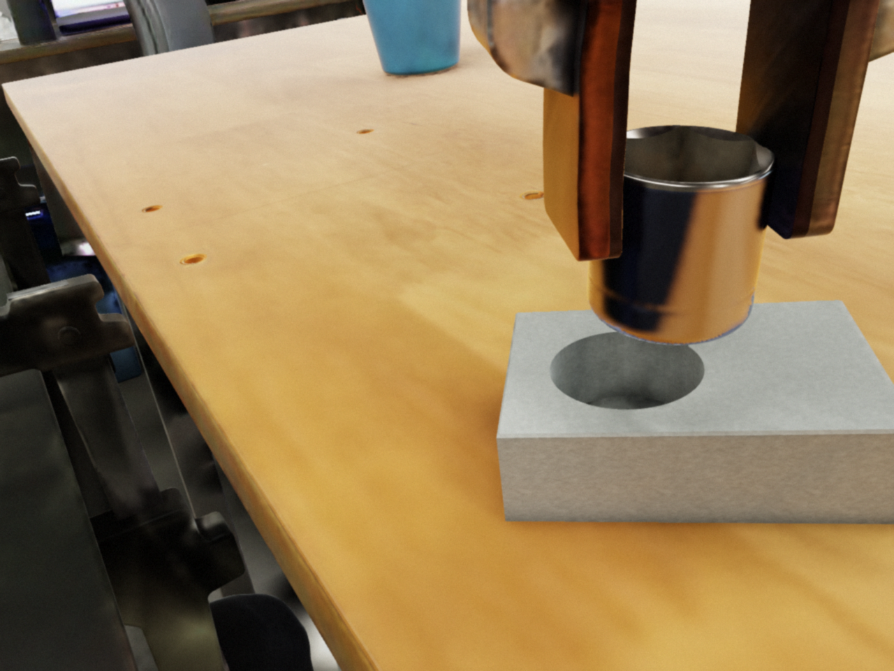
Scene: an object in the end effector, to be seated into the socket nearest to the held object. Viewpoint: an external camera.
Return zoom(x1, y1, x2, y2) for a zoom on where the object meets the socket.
zoom(360, 100, 860, 600)
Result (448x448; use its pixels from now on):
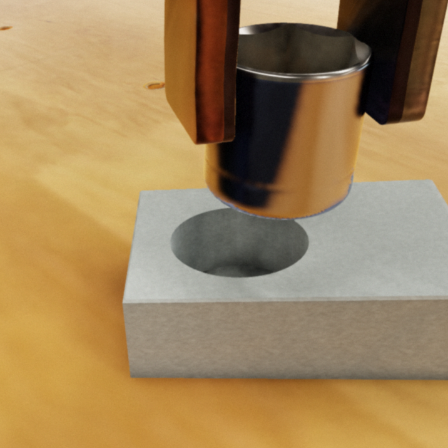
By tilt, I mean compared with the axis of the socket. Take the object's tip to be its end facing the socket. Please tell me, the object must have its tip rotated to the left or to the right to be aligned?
To the right.
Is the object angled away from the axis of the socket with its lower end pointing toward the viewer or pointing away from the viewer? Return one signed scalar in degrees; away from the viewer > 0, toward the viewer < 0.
3
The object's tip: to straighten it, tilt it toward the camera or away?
Toward, by 3°.
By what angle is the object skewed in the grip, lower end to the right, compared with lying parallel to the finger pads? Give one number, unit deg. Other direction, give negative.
-1
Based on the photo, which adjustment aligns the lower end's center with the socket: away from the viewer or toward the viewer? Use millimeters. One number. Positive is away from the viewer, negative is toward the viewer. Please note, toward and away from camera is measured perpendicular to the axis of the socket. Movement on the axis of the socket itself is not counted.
14
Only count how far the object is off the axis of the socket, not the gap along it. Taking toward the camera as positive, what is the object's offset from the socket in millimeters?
14 mm
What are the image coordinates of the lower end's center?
(275, 186)
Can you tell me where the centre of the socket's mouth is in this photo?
(238, 239)
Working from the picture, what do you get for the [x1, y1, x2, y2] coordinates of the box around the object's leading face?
[204, 153, 348, 224]
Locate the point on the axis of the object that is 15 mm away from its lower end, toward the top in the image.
(282, 114)
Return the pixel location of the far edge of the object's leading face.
(273, 153)
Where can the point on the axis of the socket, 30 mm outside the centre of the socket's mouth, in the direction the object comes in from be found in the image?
(235, 113)
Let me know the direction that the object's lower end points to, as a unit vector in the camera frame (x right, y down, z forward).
[0.05, 0.85, 0.53]
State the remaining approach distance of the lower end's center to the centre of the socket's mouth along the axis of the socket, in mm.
20 mm
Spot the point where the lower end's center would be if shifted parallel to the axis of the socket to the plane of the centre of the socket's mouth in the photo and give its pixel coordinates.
(274, 274)
